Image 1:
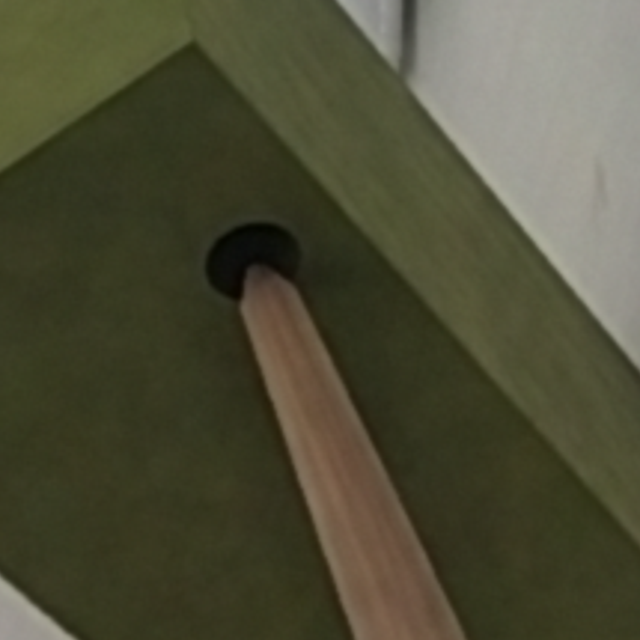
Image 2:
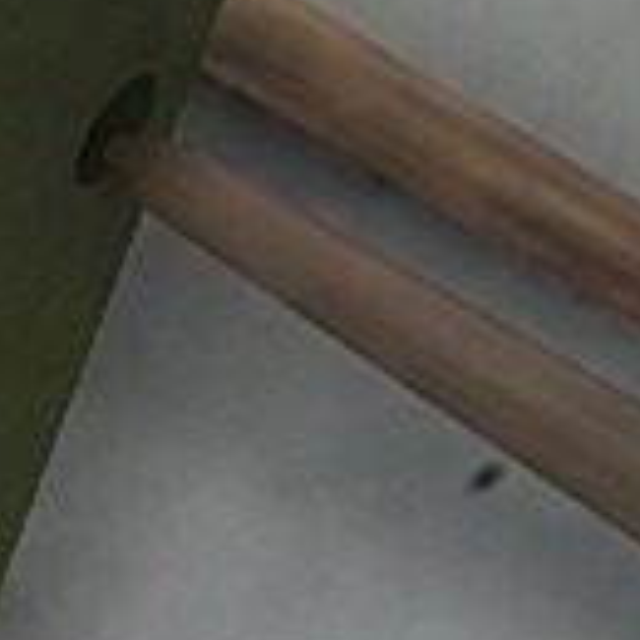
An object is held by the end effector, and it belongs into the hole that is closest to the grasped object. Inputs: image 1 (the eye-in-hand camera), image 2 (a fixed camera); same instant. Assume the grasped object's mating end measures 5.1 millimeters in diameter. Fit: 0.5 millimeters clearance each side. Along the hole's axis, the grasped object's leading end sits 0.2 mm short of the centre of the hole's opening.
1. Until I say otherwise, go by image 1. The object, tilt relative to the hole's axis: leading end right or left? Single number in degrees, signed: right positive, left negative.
-4
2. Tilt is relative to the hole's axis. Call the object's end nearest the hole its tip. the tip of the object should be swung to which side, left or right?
right
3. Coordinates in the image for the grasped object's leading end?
[256, 271]
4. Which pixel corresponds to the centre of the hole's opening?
[253, 262]
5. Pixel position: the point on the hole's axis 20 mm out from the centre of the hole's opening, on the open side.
[319, 478]
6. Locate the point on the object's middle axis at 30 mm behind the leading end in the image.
[392, 600]
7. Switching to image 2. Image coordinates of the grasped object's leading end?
[111, 144]
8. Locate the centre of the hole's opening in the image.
[115, 130]
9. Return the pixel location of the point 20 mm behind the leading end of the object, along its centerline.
[479, 371]
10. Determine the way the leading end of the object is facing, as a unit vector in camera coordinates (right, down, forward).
[-0.74, -0.54, 0.40]
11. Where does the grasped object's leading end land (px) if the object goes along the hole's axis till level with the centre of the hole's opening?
[109, 143]
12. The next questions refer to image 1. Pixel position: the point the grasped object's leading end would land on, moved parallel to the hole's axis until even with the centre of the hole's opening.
[256, 270]
